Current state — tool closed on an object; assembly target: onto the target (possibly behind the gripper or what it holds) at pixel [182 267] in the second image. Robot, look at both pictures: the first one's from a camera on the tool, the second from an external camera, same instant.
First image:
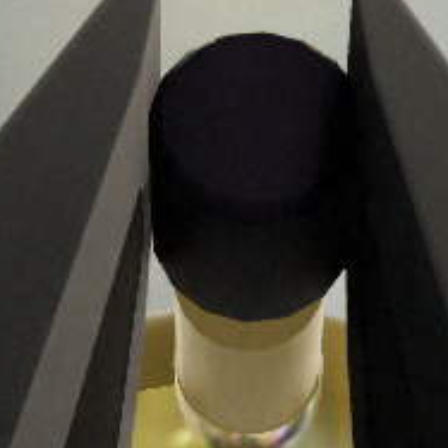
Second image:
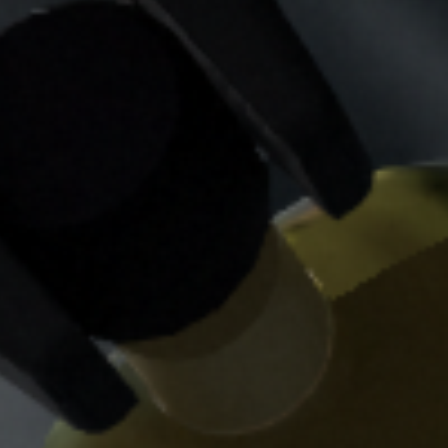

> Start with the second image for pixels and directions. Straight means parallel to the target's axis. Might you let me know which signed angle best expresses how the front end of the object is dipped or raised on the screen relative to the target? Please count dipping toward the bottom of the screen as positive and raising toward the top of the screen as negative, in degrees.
+2°

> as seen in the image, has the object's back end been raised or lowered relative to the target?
it's been raised.

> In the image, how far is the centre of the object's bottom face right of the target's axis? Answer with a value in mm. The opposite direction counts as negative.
-0.2

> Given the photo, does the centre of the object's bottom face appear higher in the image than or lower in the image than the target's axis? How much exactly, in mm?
0.0 mm

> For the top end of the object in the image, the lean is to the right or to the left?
left

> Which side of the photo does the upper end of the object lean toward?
The left.
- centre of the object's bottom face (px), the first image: (252, 224)
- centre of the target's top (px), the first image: (249, 277)
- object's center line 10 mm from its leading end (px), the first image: (256, 146)
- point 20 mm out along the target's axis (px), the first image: (253, 111)
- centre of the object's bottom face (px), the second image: (145, 221)
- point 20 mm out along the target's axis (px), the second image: (78, 127)
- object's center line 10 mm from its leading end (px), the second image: (86, 147)
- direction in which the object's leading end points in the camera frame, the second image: [0.35, 0.38, 0.86]
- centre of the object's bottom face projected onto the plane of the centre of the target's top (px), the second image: (179, 268)
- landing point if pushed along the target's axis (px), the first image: (251, 278)
